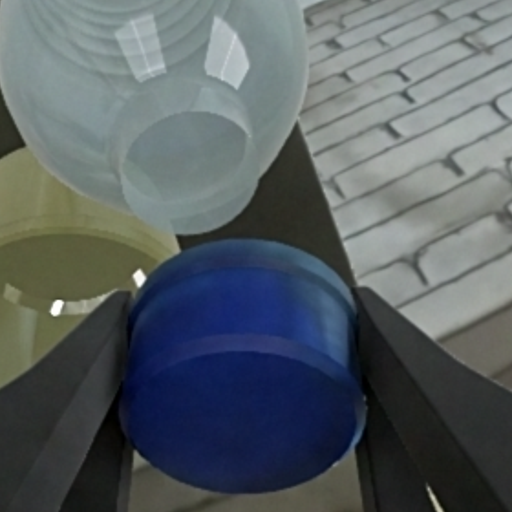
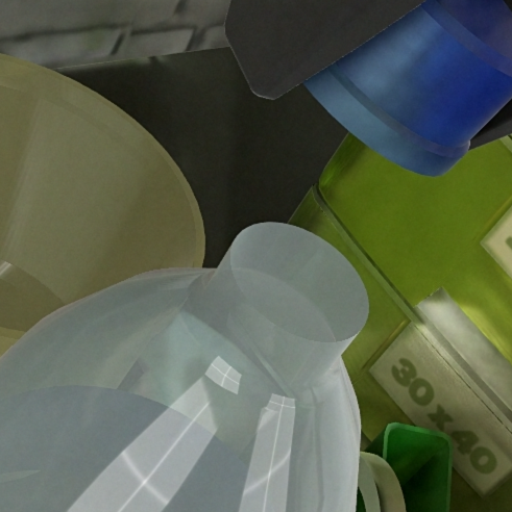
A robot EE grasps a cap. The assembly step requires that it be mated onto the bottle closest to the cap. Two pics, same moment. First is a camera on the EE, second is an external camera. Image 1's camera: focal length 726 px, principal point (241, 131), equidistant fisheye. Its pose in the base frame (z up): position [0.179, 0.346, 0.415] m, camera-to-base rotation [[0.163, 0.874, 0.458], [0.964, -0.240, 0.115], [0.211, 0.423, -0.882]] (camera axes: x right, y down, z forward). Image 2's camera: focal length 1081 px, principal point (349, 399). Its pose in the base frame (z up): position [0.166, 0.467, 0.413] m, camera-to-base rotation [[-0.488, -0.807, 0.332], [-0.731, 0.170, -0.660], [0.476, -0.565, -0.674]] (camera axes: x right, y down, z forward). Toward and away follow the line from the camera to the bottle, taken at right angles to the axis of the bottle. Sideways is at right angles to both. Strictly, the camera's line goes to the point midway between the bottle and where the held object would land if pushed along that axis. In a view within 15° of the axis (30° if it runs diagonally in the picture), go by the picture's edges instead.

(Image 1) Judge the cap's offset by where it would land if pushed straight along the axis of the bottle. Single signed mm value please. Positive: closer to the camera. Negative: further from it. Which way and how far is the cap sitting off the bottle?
-10
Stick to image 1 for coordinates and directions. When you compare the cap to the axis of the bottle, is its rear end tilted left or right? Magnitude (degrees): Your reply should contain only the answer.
Left, 12.6 degrees
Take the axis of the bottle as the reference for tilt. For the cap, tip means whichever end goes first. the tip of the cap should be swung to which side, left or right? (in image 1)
left
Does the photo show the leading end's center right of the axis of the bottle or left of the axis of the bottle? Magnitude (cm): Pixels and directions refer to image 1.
0.0 cm
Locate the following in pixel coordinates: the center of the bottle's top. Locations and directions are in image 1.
(191, 175)
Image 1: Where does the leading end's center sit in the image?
(243, 331)
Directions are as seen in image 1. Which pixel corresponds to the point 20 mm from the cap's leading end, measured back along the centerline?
(242, 431)
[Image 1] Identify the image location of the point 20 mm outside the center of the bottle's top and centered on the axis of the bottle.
(210, 234)
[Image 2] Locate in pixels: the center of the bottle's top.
(301, 280)
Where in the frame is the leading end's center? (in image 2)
(365, 86)
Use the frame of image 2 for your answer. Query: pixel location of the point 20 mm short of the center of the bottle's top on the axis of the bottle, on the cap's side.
(358, 198)
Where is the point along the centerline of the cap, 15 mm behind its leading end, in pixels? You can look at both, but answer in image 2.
(432, 10)
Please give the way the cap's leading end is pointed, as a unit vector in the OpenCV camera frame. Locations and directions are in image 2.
[-0.63, 0.57, 0.52]
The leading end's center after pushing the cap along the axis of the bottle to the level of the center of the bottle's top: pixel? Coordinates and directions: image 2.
(269, 235)
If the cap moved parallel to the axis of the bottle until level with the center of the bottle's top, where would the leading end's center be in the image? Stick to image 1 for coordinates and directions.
(206, 218)
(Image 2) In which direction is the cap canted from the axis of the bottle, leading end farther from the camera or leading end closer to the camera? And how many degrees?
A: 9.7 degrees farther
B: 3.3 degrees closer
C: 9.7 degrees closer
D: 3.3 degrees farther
C
